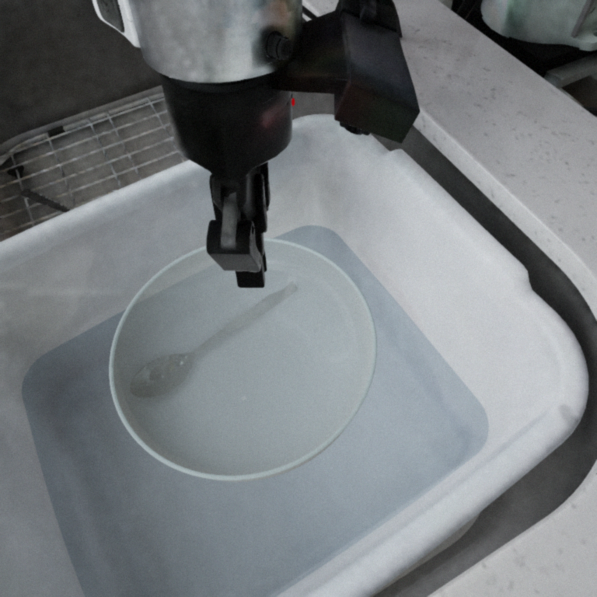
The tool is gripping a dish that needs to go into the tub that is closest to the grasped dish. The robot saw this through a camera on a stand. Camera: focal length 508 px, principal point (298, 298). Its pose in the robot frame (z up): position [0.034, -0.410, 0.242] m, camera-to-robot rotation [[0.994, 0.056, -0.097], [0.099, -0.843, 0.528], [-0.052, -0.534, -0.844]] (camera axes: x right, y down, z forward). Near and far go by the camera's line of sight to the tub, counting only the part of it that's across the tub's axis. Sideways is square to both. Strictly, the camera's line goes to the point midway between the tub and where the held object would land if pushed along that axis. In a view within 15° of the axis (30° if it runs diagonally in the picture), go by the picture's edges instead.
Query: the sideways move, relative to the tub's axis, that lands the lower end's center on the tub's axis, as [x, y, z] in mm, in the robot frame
[-9.5, -13.5, 0.0]
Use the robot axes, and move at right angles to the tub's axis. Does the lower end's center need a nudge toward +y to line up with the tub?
No
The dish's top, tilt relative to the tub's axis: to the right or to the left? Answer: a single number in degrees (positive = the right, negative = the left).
-1.2
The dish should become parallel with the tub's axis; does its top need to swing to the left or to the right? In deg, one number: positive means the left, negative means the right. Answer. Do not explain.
-1.2
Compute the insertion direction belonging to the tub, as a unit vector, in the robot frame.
[0.00, 0.00, -1.00]
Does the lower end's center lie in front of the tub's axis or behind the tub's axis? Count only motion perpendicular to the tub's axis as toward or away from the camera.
Behind
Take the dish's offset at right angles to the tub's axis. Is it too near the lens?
No
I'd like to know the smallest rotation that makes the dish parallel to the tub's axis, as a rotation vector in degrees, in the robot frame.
[0, 1, 0]
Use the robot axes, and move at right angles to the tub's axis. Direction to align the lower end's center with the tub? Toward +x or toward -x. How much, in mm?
-x, 9 mm
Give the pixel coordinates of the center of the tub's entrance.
(242, 396)
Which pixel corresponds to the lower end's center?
(255, 379)
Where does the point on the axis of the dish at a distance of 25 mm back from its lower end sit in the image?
(250, 366)
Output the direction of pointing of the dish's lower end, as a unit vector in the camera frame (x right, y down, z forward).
[0.07, 0.53, 0.84]
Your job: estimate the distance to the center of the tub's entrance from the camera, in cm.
41.2 cm
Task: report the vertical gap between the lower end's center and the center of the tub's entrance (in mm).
3 mm
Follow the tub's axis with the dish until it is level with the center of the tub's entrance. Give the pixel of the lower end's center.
(256, 381)
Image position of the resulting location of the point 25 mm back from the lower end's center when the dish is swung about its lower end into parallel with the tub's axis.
(251, 366)
